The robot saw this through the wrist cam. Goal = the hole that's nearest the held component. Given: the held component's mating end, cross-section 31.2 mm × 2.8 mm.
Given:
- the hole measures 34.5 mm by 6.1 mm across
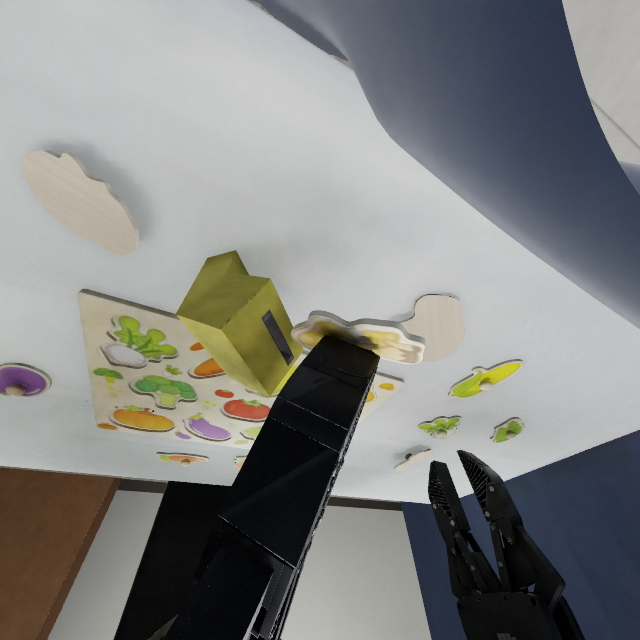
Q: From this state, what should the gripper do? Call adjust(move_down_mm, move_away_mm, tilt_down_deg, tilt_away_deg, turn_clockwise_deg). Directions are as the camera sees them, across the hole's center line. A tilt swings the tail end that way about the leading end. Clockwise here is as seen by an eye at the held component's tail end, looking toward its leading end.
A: adjust(2.3, 0.8, 12, 11, 16)
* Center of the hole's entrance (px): [279, 339]
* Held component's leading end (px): [298, 341]
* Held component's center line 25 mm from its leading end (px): [334, 341]
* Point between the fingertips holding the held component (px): [351, 351]
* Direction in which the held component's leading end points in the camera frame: [-0.76, 0.05, 0.65]
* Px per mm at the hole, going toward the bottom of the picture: 1.7
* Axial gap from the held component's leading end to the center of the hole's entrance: 13.5 mm
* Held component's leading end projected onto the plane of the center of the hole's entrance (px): [280, 335]
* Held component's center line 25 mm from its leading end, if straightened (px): [337, 353]
